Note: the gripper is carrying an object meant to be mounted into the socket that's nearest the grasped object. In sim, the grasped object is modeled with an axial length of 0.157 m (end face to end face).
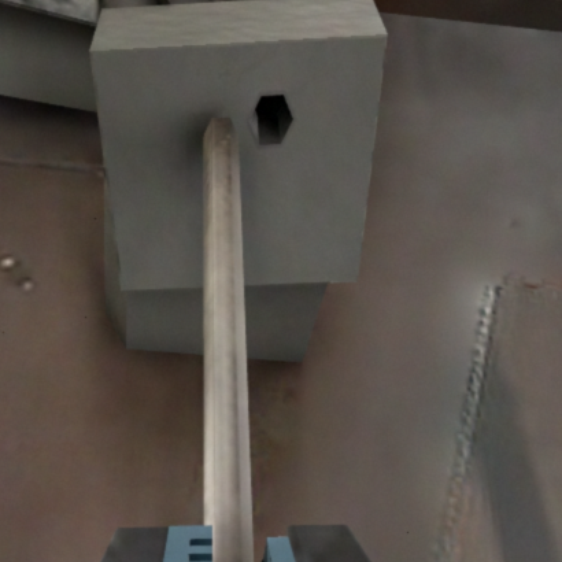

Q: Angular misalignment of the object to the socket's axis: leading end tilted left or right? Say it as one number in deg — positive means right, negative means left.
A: 1
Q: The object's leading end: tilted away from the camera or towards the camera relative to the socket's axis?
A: towards
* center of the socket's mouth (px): x=271, y=120
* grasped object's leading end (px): x=220, y=135
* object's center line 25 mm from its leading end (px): x=222, y=234
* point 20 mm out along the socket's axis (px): x=277, y=172
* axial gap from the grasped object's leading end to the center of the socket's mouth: 4 mm
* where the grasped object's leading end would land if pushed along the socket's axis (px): x=220, y=125
